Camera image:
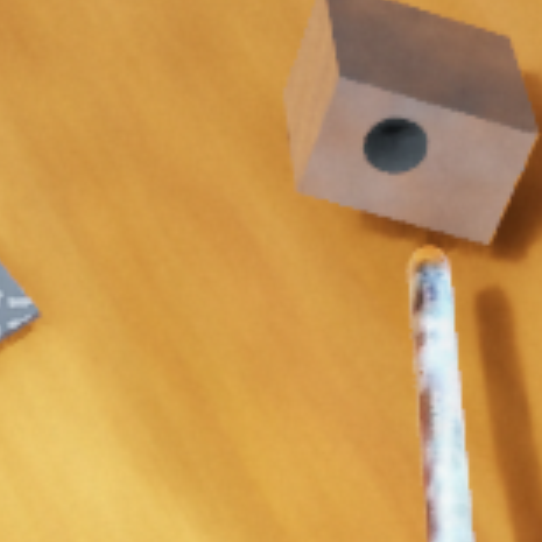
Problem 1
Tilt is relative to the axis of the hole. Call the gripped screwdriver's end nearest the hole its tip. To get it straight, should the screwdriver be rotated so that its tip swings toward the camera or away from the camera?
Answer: Away from the camera
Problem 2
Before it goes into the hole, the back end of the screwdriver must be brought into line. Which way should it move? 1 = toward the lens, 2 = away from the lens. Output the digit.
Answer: 1
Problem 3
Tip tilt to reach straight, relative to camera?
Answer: 13° away from the camera.
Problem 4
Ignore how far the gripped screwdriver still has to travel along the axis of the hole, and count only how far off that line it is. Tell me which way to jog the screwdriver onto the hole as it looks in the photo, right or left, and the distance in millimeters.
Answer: Left, 1.4 millimeters
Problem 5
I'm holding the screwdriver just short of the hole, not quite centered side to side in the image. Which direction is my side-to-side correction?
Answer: Leftward.
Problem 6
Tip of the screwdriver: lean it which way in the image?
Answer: Left
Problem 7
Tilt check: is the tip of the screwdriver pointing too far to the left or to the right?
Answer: right
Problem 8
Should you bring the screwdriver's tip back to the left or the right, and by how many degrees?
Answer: The left, 3°
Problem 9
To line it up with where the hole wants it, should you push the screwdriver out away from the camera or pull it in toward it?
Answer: Pull in
